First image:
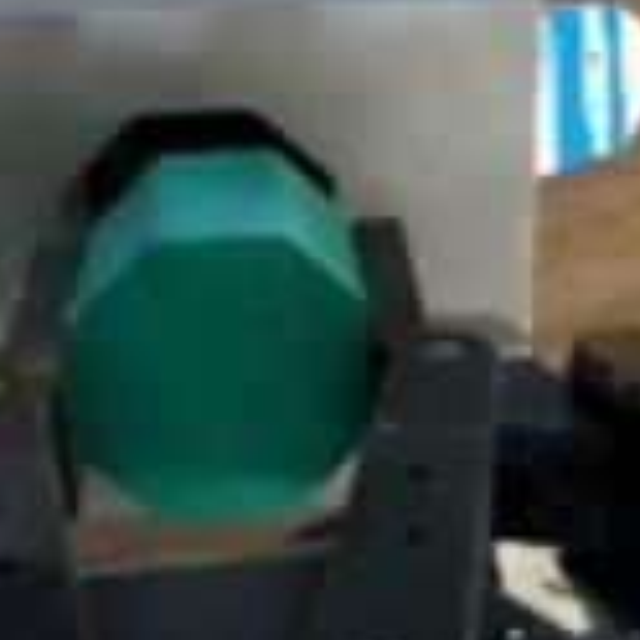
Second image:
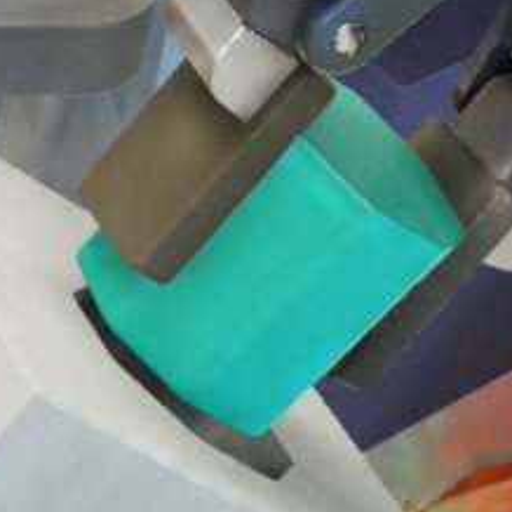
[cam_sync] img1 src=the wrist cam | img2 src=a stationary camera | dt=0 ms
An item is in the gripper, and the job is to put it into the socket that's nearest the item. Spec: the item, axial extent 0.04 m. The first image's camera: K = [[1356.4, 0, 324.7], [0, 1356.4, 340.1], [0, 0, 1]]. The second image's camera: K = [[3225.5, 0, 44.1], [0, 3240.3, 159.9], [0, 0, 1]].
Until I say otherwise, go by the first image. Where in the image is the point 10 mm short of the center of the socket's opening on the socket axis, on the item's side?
[199, 268]
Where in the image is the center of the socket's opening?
[202, 238]
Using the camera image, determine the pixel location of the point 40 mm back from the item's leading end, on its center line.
[222, 389]
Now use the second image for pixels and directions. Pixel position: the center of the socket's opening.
[184, 379]
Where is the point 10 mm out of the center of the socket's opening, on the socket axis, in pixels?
[229, 329]
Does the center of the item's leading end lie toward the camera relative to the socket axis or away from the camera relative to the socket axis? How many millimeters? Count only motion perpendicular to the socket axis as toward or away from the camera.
away, 1.0 mm
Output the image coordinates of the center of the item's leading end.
[176, 336]
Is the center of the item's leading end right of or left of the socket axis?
left
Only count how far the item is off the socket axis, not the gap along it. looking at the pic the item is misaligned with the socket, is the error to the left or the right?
to the left
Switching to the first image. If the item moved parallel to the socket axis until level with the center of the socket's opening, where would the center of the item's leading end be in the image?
[224, 263]
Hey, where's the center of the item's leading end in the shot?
[223, 274]
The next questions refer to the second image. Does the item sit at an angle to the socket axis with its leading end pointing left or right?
left
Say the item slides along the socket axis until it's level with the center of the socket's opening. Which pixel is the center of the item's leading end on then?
[160, 355]
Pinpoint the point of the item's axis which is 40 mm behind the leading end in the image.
[365, 145]
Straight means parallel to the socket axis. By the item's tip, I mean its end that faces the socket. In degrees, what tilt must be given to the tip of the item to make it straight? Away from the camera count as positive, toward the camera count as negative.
-6°
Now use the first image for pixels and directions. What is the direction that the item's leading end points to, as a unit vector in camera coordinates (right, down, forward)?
[-0.06, -0.39, 0.92]
